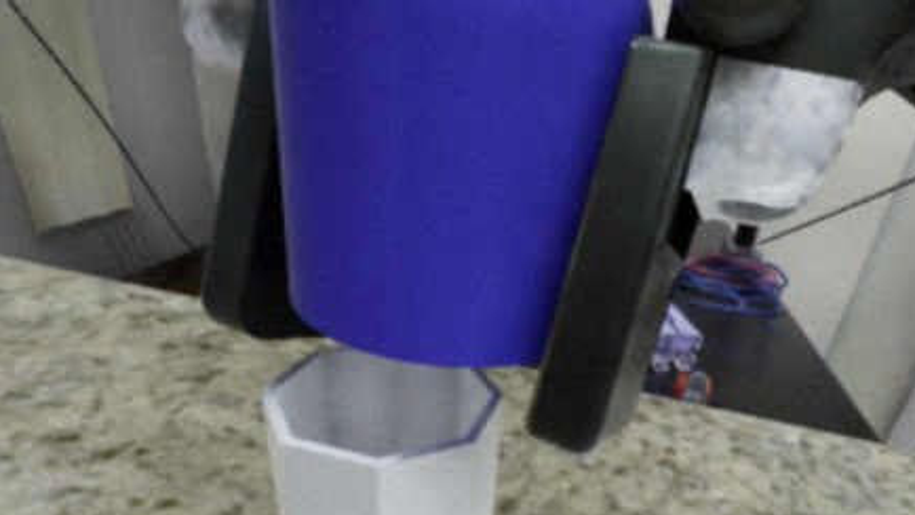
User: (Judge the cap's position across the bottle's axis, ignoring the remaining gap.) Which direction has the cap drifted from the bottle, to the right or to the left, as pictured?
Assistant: It has drifted to the right.
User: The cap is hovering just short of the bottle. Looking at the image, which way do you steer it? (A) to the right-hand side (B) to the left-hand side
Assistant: B
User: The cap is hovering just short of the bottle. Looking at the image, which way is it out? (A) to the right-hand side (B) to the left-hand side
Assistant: A
